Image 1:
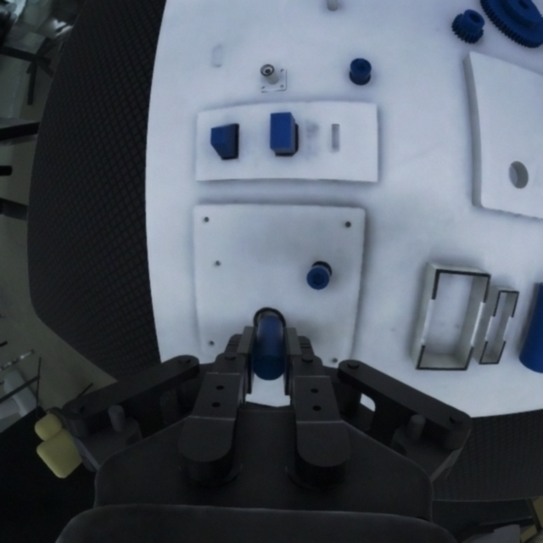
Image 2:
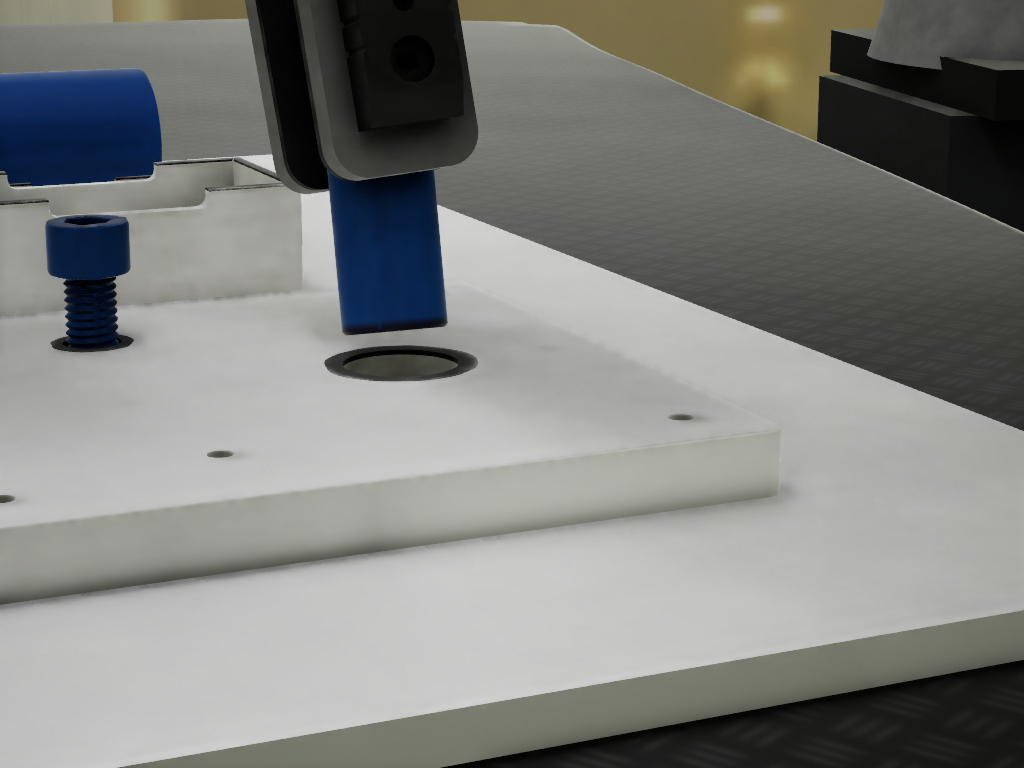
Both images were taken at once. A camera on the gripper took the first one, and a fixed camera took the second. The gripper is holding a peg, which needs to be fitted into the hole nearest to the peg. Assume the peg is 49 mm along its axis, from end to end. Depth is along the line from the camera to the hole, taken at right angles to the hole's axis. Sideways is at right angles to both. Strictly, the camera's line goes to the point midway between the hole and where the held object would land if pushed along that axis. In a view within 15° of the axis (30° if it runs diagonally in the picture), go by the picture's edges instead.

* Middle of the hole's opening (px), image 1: (269, 323)
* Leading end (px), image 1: (270, 326)
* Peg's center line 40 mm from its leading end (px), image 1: (269, 358)
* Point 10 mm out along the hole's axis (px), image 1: (265, 329)
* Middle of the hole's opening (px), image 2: (400, 362)
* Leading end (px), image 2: (395, 331)
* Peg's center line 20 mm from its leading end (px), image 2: (382, 195)
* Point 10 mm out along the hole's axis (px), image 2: (399, 296)
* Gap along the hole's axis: 4.4 mm
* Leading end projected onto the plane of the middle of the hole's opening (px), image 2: (395, 360)
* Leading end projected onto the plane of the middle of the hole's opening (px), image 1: (272, 323)

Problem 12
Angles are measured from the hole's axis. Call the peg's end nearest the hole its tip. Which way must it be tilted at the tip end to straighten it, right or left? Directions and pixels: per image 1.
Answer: right

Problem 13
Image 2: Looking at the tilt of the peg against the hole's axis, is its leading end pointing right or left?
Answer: Right

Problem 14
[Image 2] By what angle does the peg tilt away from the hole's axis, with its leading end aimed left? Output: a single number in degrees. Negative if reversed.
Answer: -4
